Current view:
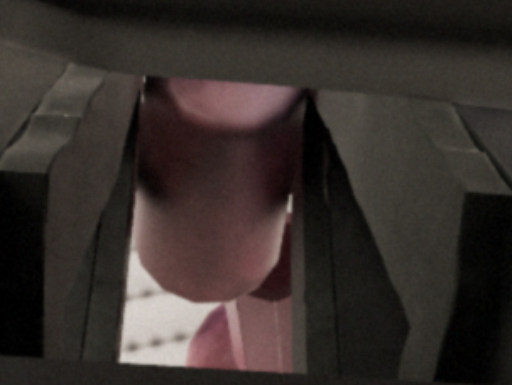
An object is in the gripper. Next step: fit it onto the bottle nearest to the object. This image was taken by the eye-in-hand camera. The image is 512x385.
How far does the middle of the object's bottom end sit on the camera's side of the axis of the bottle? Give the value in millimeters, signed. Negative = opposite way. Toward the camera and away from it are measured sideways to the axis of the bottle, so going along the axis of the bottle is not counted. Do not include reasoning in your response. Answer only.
2.2

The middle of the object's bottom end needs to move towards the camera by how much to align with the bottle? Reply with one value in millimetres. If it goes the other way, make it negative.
-2.2

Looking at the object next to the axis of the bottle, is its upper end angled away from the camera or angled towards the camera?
Towards

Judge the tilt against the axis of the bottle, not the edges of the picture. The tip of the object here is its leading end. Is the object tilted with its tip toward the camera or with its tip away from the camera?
It's tilted 2° with its tip away from the camera.

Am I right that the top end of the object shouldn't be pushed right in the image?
Yes

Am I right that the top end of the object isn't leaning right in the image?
No

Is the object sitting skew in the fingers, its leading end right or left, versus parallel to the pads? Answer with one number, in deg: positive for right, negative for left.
0
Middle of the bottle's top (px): (271,253)
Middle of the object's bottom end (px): (207,237)
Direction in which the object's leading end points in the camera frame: [-0.07, 0.54, 0.84]
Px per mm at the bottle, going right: 8.7
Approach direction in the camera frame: [0.07, 0.56, 0.83]
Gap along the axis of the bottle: 9.7 mm
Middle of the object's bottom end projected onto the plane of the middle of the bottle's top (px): (214,278)
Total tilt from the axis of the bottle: 9 deg
